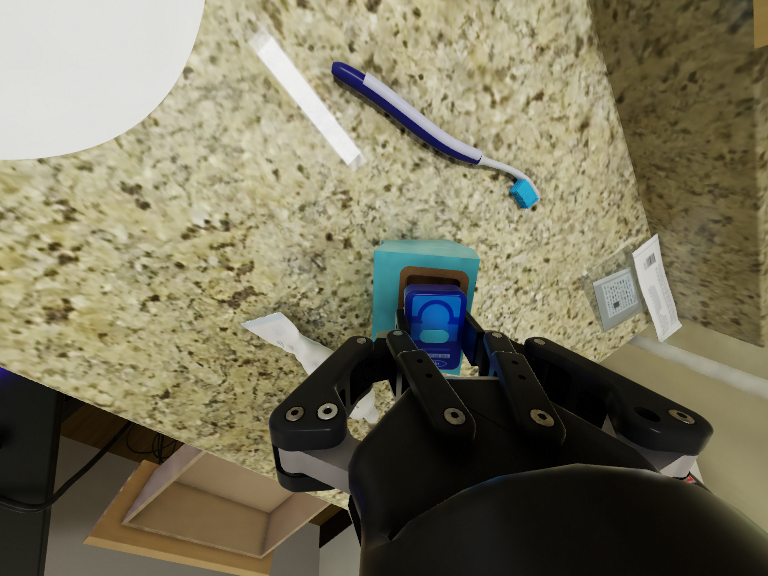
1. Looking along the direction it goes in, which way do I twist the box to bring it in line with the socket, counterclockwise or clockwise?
Twist it 2° clockwise.
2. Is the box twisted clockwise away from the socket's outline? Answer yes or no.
No
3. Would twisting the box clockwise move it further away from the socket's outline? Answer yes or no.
No
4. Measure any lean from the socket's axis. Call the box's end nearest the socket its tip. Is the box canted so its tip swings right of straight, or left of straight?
Left
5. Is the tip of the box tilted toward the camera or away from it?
away
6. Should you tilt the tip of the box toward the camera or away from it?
toward
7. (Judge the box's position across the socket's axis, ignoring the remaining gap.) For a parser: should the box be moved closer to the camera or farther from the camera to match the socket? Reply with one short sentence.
It should be moved closer to the camera.
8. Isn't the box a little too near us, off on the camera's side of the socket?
No
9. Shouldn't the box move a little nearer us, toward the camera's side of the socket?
Yes
